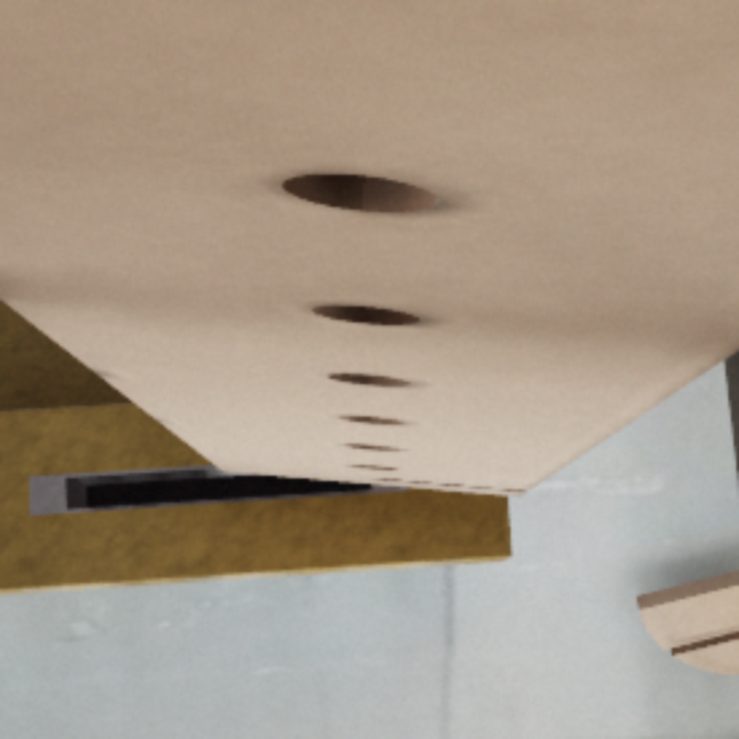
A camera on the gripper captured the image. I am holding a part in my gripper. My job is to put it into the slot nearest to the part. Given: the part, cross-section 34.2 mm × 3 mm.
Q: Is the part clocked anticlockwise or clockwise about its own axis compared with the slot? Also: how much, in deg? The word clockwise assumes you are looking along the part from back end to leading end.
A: clockwise, 9°
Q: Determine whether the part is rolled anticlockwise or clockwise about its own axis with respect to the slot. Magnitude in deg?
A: clockwise, 9°
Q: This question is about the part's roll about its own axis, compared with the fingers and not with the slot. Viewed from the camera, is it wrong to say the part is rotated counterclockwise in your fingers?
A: Yes
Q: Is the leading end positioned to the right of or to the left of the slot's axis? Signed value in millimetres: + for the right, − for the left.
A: 17.7
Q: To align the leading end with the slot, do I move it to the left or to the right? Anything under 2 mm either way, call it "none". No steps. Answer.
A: left
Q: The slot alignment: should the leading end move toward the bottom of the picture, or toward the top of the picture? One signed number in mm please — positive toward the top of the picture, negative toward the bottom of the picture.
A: -1.5
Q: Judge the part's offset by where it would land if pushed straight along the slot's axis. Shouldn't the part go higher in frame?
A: No
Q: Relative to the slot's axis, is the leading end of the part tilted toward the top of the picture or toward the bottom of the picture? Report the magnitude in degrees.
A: 0°
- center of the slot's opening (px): (219, 483)
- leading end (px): (373, 471)
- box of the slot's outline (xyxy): [65, 458, 371, 509]
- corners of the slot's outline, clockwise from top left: (65, 477), (370, 458), (371, 489), (66, 509)
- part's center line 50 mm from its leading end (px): (371, 431)
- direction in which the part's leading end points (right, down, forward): [-0.07, 0.14, 0.99]
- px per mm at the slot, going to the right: 8.8
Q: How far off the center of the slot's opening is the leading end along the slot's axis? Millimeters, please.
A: Hard to tell when looking along the axis: roughly 0 to 6 mm. A look from the side would help.
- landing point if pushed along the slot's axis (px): (373, 471)
